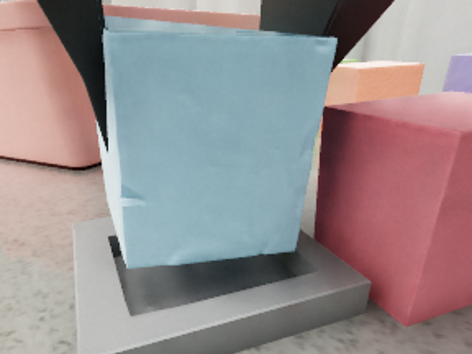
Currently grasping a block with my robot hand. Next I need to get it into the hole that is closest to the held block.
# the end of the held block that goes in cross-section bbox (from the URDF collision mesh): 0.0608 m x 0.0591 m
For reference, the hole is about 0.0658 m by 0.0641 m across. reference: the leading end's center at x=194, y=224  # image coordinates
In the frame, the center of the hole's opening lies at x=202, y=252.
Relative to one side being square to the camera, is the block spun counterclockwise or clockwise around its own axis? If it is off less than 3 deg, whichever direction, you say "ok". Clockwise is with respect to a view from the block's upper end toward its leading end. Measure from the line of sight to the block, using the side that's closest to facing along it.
counterclockwise
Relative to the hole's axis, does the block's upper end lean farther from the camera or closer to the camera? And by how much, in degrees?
2 deg closer
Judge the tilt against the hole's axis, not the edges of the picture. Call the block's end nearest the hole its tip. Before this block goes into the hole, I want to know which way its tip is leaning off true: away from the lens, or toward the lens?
Away from the lens
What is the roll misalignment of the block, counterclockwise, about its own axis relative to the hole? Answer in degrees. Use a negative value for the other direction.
-1
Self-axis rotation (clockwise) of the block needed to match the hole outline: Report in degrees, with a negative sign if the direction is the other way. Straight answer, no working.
-1
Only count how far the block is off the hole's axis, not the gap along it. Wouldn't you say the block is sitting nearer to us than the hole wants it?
No
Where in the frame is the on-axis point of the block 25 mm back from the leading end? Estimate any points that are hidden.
x=194, y=158
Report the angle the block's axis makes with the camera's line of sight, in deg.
65
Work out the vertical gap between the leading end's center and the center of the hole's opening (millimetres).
7.5
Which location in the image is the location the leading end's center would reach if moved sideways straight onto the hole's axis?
x=200, y=234
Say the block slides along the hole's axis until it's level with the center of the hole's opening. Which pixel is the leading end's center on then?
x=196, y=241
